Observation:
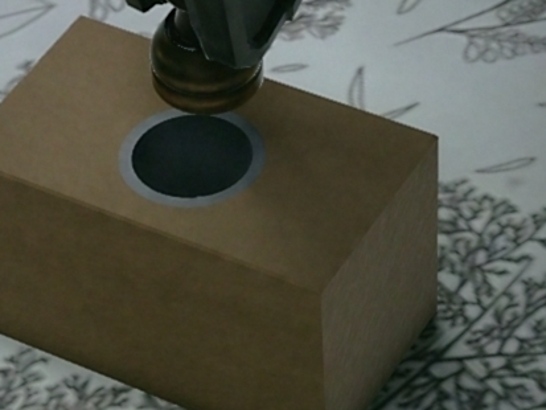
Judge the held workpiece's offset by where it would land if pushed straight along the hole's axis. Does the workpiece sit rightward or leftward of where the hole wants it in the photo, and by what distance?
Rightward, 3.1 mm
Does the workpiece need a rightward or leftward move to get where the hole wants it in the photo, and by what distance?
Leftward, 3.1 mm
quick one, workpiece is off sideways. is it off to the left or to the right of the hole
to the right
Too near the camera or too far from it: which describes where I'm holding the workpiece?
Too far from it.
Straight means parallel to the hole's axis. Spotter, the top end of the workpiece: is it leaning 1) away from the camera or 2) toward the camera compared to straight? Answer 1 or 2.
2
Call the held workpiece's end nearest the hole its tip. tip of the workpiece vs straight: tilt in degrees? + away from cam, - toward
+5°
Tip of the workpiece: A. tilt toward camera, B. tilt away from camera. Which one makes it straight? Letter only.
A
